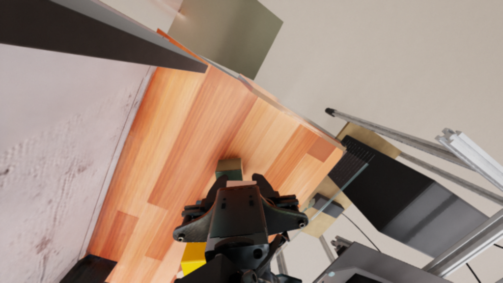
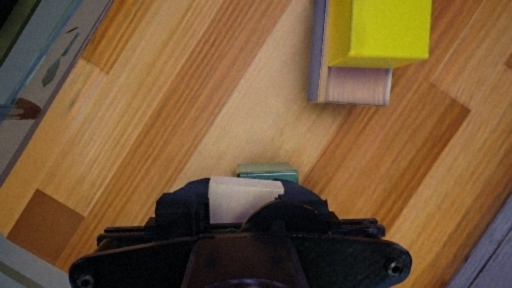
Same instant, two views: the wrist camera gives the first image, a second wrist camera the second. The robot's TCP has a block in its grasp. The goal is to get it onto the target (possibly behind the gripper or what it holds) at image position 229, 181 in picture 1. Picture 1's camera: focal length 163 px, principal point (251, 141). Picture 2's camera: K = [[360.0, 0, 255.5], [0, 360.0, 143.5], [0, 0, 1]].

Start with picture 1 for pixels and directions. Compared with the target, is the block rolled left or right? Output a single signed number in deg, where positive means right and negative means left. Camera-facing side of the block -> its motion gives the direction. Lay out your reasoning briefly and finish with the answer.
Across its leading end, its midline runs from (226, 192) to (255, 192)
Matched to the target, that would run from (226, 193) to (255, 190)
So it's rolled about 8° right
Answer: 8
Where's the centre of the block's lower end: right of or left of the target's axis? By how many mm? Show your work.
Leading end at (241, 192), target at (229, 181)
Gap along the axis ≈ 19.6 mm
Pushed straight on, it lands at (241, 181)
Its miss has a component of 11.4 px right
Scale that way ≈ 0.87 px/mm
Offset = 11.4 / 0.87 = 13.1 mm
Answer: 13.1 mm right
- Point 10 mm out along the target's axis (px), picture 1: (229, 186)
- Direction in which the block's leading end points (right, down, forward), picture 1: [-0.07, -0.37, 0.93]
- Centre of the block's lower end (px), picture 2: (242, 211)
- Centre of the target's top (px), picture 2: (268, 201)
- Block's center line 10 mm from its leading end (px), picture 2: (243, 218)
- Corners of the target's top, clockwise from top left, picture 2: (236, 172), (299, 170), (300, 229), (238, 232)
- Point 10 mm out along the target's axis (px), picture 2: (270, 206)
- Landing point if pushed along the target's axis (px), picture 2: (242, 200)
